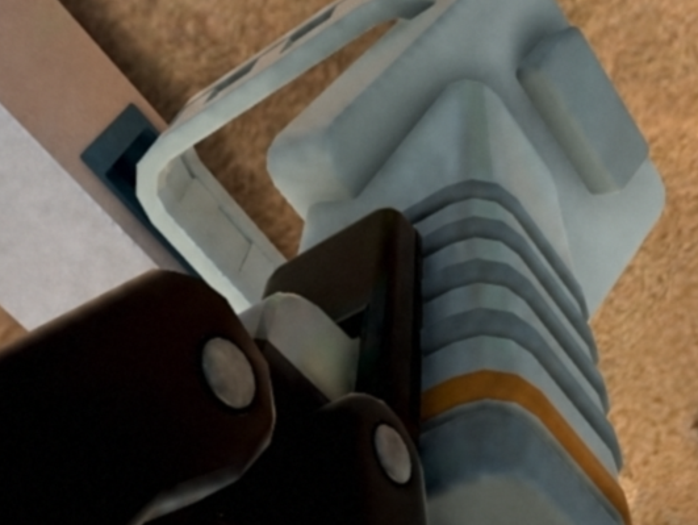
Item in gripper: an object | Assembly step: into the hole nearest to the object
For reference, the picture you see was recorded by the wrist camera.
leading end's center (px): (244, 277)
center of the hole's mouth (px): (238, 270)
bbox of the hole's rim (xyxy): [103, 125, 342, 410]
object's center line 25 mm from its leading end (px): (330, 226)
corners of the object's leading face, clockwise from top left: (170, 151), (332, 336), (316, 401), (131, 203)
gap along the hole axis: 6.3 mm
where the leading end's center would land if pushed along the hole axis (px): (223, 289)
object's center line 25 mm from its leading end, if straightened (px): (329, 227)
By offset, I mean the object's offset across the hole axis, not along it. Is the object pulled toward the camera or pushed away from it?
pulled
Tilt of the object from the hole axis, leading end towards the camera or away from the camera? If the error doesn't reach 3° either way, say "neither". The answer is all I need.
neither
